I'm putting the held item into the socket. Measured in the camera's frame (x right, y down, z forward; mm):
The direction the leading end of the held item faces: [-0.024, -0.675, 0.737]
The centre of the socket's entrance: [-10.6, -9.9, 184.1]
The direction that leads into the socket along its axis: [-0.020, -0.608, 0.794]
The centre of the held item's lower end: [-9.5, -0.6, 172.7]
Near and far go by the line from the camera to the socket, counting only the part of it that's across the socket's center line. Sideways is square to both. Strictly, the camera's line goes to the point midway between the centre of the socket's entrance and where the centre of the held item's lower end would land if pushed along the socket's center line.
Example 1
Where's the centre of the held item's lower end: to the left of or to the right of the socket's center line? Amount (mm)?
right, 1 mm
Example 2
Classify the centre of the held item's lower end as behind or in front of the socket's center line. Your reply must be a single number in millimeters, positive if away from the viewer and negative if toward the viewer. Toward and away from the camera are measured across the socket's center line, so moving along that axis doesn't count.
0
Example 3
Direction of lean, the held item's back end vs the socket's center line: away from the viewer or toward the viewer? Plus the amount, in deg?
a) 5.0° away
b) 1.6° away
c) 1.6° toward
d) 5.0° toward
a
